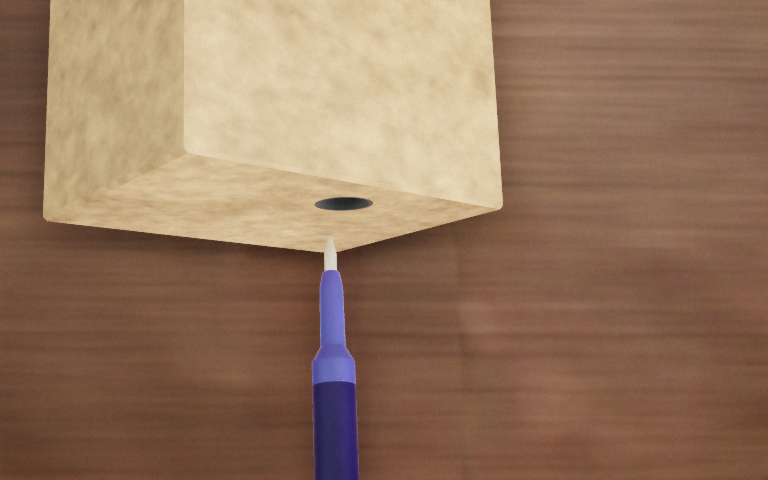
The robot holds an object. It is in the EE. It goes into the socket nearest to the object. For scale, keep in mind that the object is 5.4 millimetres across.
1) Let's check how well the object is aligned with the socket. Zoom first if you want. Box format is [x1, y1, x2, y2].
[170, 100, 500, 430]
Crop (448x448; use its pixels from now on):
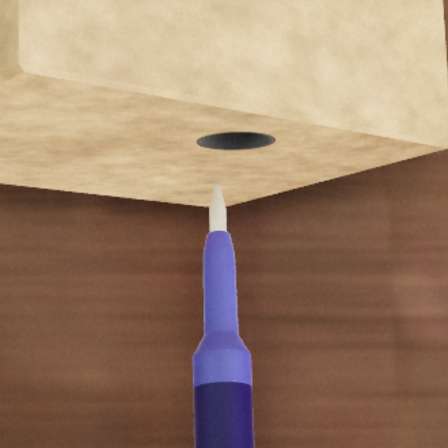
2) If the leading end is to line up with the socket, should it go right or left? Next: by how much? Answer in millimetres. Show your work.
Leading end at [217, 185], socket at [236, 141]
Gap along the axis ≈ 5.0 mm
Pushed straight in, it lands at [215, 135]
Its miss has a component of 20.2 px left
Scale that way ≈ 10.11 px/mm
Offset = 20.2 / 10.11 = 2.0 mm
Answer: 2.0 mm right
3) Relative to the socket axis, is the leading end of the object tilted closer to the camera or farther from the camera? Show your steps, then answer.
If it were straight, the object would be seen about 78° from end-on
It's seen about 68° from end-on
Its rear end leans 78 - 68 = 10° closer to the camera, so its leading end points farther from the camera
Answer: Farther
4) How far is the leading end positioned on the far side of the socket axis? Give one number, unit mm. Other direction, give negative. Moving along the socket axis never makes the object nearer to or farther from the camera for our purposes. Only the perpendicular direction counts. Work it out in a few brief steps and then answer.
Leading end at [217, 185], socket at [236, 141]
Gap along the axis ≈ 5.0 mm
Pushed straight in, it lands at [215, 135]
Its miss has a component of 6.5 px closer to the camera
Scale that way ≈ 2.39 px/mm
Offset = 6.5 / 2.39 = 2.7 mm
Answer: -2.7
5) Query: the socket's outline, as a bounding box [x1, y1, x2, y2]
[200, 132, 271, 149]
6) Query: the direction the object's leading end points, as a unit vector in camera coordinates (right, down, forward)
[-0.05, -0.93, 0.38]
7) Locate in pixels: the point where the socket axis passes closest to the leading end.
[237, 190]
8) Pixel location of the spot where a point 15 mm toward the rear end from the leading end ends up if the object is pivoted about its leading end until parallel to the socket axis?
[221, 340]
